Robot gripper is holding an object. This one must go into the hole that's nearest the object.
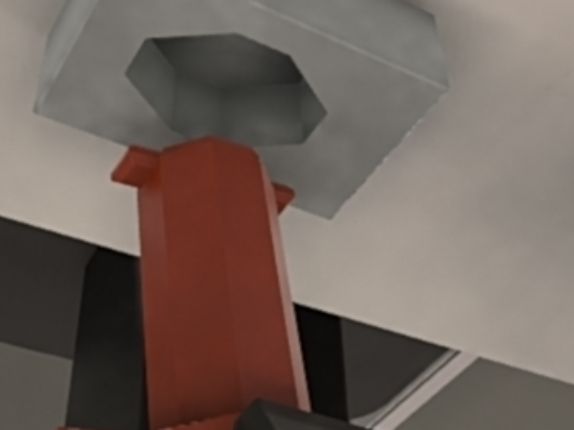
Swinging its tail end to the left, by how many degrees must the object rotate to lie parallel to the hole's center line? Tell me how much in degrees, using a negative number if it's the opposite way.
6
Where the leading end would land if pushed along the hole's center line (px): x=205, y=138
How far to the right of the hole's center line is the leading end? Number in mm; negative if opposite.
-3.6
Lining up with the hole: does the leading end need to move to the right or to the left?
Right
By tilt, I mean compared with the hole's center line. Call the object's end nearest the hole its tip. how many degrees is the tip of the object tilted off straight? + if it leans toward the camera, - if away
+3°
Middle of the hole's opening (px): x=228, y=94
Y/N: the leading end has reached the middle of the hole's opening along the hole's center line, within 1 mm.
No
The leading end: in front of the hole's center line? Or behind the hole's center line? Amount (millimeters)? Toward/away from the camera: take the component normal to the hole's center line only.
10.0 mm behind
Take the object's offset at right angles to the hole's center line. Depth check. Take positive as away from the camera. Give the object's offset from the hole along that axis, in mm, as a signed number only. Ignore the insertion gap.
+10.0
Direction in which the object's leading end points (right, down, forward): [-0.14, -0.76, 0.63]
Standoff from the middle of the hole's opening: 8.3 mm
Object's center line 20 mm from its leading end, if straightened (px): x=201, y=273
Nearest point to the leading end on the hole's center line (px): x=228, y=130
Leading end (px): x=204, y=175
